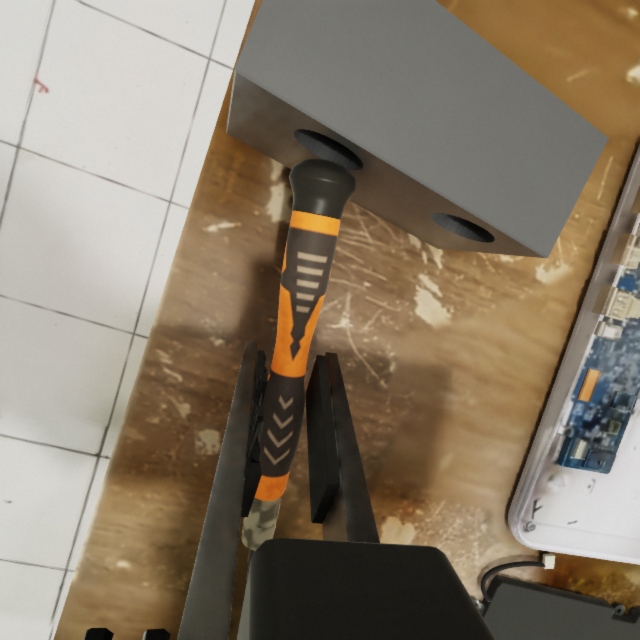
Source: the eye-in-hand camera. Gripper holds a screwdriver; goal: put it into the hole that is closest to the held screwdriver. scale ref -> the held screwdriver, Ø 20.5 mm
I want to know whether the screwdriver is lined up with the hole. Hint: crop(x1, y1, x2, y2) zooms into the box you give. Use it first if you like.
crop(70, 100, 450, 480)
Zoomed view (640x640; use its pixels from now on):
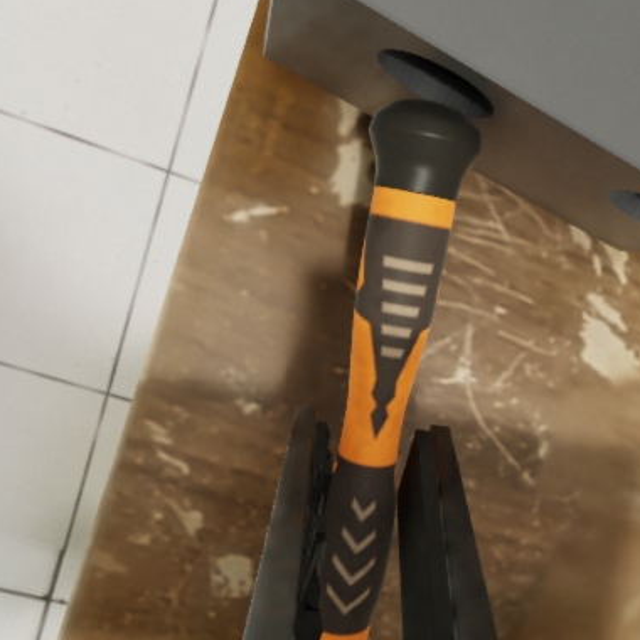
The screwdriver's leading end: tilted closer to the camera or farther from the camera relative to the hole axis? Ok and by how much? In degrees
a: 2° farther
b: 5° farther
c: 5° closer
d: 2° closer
c
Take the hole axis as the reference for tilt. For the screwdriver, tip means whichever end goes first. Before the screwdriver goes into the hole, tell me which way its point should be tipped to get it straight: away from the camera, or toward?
Away
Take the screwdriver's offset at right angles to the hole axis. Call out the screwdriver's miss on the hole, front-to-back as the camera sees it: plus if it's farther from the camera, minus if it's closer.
+5 mm
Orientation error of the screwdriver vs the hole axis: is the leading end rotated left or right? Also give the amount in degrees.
left, 14°
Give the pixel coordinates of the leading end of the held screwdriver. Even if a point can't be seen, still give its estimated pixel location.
(432,101)
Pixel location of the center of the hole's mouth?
(435,85)
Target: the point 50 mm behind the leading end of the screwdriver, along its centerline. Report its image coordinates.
(382,371)
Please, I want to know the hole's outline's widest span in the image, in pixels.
130 px
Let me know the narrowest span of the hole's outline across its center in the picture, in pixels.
38 px
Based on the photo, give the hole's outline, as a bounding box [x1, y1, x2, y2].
[377, 49, 493, 118]
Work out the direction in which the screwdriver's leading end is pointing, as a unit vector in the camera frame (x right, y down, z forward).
[0.19, -0.96, -0.21]
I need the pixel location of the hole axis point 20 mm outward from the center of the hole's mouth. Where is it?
(387,194)
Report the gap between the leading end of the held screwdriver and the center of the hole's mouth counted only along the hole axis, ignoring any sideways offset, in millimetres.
1 mm
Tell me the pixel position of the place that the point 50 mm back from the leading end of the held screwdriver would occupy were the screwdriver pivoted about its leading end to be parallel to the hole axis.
(318,356)
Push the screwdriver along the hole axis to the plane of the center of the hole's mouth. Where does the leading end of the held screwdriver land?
(435,94)
